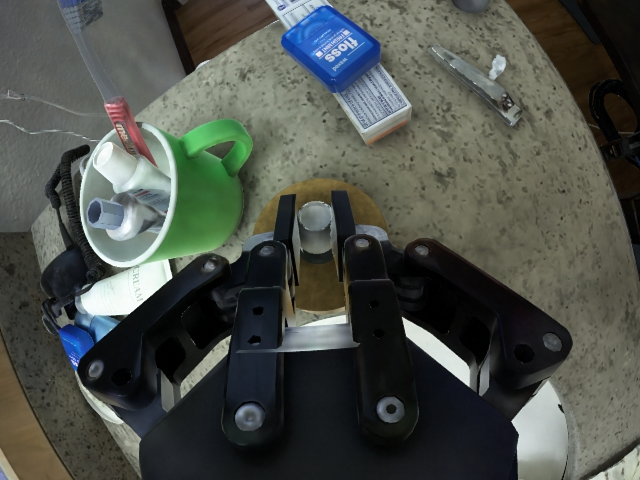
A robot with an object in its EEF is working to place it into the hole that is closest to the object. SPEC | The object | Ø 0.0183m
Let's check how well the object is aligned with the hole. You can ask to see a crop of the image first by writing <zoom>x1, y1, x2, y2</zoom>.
<zoom>250, 200, 350, 300</zoom>
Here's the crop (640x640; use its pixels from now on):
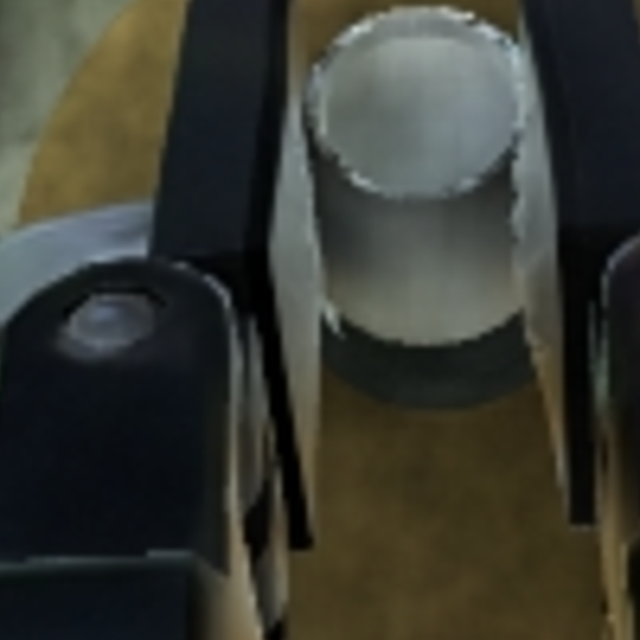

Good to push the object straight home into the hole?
Not yet. Tilt the object's rear end 5° to the left and 9° nearer to the camera, pivoting on its leading end. Move the object 0.7 mm further from the camera. Then slide it straight in.
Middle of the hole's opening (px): (441, 258)
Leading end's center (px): (430, 235)
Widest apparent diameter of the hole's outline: 255 px
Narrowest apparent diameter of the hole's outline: 241 px
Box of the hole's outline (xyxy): [315, 138, 569, 382]
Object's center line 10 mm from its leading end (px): (424, 169)
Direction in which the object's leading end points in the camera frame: [0.04, 0.44, 0.89]
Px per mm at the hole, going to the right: 13.0
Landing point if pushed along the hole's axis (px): (441, 267)
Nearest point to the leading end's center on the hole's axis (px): (431, 226)
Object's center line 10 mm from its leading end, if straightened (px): (417, 193)
